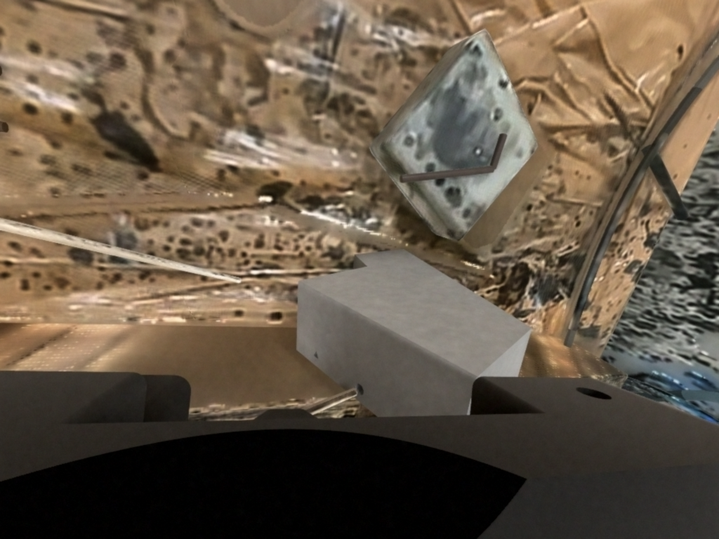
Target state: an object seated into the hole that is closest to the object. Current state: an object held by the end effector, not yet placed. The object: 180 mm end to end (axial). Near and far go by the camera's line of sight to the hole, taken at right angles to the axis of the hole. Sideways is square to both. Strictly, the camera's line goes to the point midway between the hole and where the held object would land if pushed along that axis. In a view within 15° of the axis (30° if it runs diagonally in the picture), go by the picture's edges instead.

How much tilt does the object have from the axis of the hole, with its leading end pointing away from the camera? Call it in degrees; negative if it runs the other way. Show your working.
If it were straight, the object would be seen about 56° from end-on
It's seen about 65° from end-on
Its tail end leans 65 - 56 = 9° farther from the camera, so its leading end points closer to the camera
So: -9
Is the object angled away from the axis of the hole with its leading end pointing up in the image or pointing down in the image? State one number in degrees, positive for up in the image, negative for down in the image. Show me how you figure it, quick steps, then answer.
Leading end at [356, 391]
10 mm back along its center line: [335, 399]
If it were straight, that would be at [338, 401]
The difference has a component of 3.1 px up in the image
At about 2.58 px/mm, that's 3.1 / 2.58 = 1.2 mm
Its tail end leans asin(1.2 / 10) = 7° that way, so its leading end points down in the image
So: -7
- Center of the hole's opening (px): [359, 389]
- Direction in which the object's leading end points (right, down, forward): [0.84, -0.14, 0.53]
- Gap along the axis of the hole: 1.6 mm
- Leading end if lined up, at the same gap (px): [356, 391]
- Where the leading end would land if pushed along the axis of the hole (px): [358, 389]
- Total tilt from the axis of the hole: 11°
